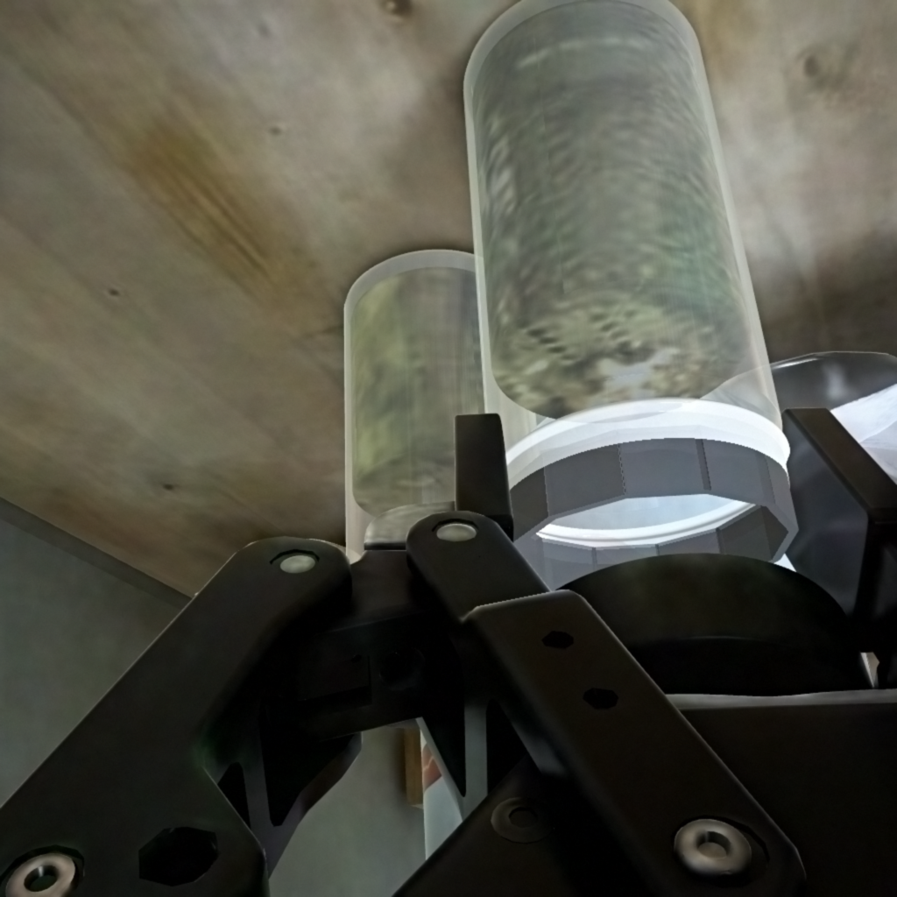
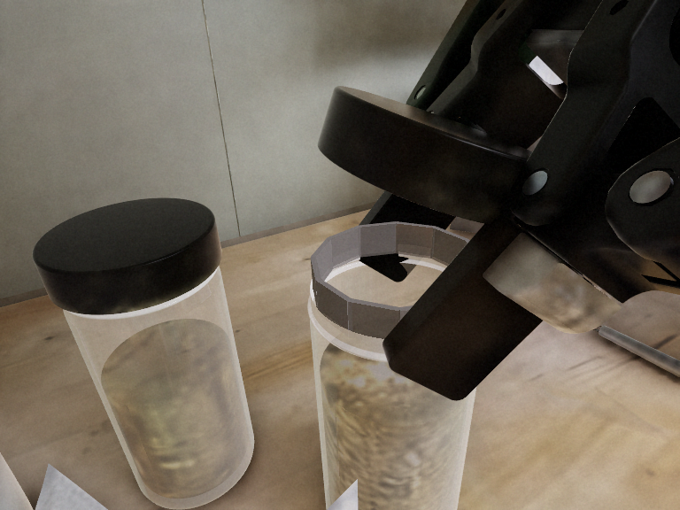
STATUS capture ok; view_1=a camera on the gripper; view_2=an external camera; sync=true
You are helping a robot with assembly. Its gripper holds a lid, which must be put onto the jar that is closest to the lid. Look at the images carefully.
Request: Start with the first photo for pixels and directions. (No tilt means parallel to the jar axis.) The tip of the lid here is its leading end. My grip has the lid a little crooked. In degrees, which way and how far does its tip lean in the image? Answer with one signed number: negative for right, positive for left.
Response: 2°

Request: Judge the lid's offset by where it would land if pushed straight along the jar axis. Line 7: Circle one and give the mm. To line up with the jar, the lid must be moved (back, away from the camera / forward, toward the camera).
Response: Back, away from the camera, 5.1 mm

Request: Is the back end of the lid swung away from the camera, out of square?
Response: No

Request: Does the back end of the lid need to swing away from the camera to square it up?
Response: Yes
